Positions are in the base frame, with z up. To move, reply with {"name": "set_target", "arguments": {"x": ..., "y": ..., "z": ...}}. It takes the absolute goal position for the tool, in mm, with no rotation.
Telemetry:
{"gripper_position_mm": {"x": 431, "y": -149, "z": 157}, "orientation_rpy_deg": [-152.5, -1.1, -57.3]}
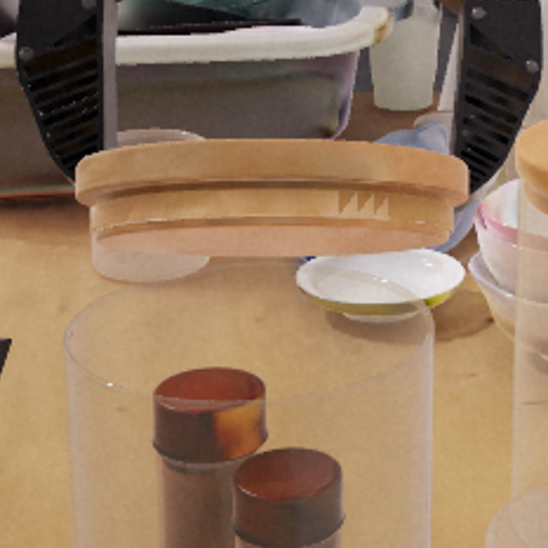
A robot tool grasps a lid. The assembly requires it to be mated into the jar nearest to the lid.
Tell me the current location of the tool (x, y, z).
{"x": 431, "y": -149, "z": 157}
